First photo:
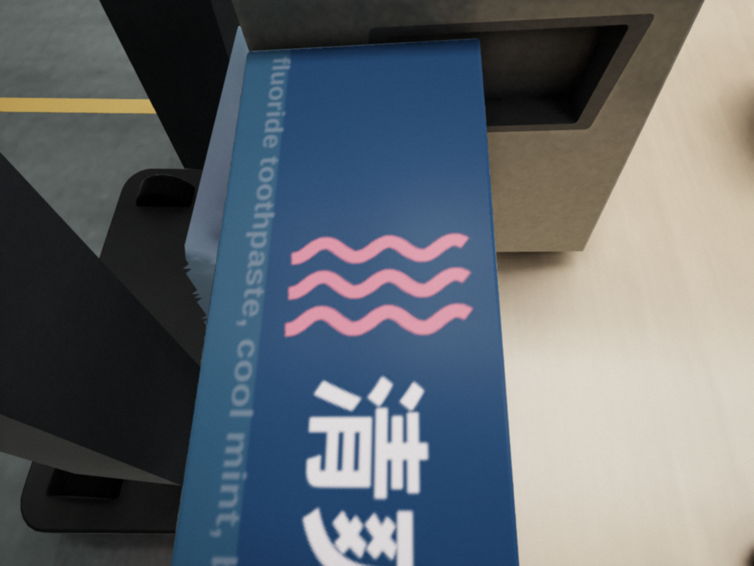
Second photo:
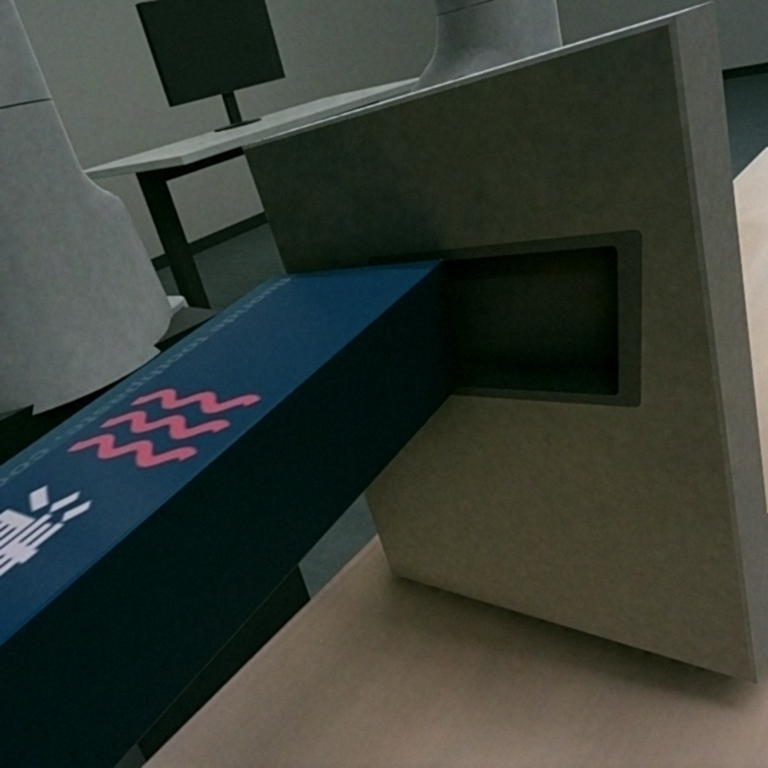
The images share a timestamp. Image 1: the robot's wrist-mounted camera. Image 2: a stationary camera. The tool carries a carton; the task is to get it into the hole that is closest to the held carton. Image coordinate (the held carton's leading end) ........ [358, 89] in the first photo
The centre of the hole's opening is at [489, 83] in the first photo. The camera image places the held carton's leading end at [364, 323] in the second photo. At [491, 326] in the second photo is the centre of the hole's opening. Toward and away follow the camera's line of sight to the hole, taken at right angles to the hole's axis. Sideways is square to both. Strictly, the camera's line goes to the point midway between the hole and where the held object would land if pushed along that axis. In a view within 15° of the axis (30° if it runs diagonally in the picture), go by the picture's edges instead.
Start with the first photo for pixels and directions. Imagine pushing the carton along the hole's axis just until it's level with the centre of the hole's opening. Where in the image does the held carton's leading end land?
[359, 80]
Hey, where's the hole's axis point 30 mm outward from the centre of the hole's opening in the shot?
[497, 178]
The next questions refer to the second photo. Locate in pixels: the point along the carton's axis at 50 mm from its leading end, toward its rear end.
[202, 453]
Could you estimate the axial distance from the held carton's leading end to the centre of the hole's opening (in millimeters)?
3.3 mm
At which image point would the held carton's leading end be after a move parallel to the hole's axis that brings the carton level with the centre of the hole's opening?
[373, 317]
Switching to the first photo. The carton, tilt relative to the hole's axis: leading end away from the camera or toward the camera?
toward
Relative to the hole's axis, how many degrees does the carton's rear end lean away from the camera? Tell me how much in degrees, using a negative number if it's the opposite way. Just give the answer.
+5
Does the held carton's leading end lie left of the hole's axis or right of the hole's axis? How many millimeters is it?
left, 32.0 mm
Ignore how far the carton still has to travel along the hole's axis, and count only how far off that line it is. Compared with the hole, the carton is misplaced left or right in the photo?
Left
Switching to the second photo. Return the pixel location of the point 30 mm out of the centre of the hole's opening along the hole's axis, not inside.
[403, 395]
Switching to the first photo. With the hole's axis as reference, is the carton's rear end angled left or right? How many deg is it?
right, 1°
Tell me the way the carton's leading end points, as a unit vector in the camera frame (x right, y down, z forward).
[0.03, -0.92, 0.40]
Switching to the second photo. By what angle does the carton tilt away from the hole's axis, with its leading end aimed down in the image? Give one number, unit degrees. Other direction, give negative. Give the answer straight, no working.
-5
